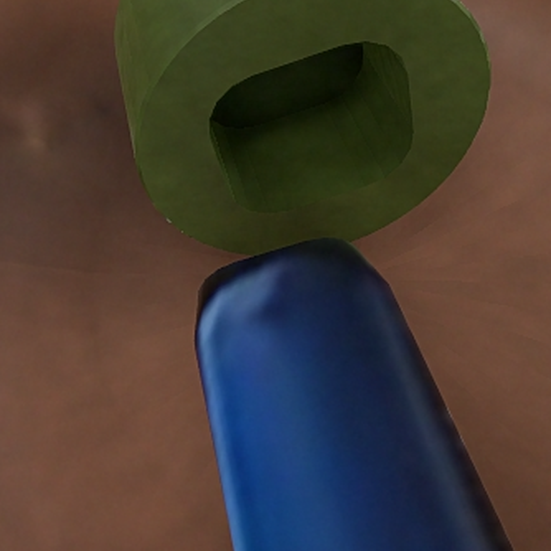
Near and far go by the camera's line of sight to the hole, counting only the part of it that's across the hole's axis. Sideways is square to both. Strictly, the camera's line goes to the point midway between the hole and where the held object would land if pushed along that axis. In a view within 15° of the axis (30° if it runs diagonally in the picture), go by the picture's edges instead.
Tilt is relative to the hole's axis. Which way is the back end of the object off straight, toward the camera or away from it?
Away from the camera, by 5.9°.

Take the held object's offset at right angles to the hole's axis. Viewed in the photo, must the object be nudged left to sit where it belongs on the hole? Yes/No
No

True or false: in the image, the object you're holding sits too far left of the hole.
True

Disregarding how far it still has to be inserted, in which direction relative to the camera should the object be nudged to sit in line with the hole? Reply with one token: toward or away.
toward

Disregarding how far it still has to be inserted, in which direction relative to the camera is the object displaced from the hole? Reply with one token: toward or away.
away
